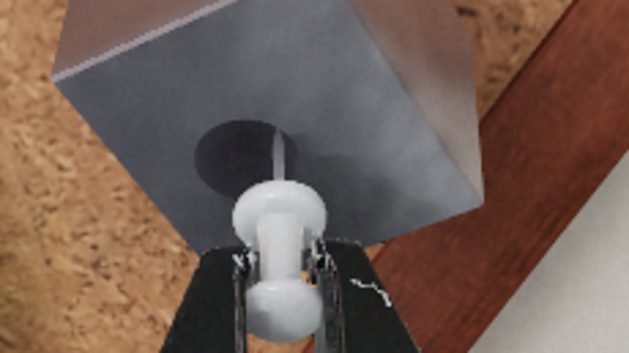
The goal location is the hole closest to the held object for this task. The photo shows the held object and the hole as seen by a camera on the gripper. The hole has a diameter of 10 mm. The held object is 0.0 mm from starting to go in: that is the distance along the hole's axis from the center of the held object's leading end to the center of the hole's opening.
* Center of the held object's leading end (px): (277, 126)
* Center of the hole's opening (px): (247, 160)
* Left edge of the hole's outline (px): (193, 156)
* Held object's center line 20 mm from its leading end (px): (281, 285)
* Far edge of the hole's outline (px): (244, 200)
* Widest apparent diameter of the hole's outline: 107 px
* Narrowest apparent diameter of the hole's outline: 80 px
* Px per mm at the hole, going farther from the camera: 8.0
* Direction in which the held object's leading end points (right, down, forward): [0.00, -0.68, 0.73]
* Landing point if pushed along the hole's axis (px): (277, 126)
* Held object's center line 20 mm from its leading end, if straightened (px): (267, 285)
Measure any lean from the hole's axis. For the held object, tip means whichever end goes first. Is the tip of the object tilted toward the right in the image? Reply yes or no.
no
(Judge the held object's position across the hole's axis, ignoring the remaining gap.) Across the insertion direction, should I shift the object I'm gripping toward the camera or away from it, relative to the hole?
I should shift it away from the camera.
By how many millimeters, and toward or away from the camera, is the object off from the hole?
4.5 mm toward the camera.
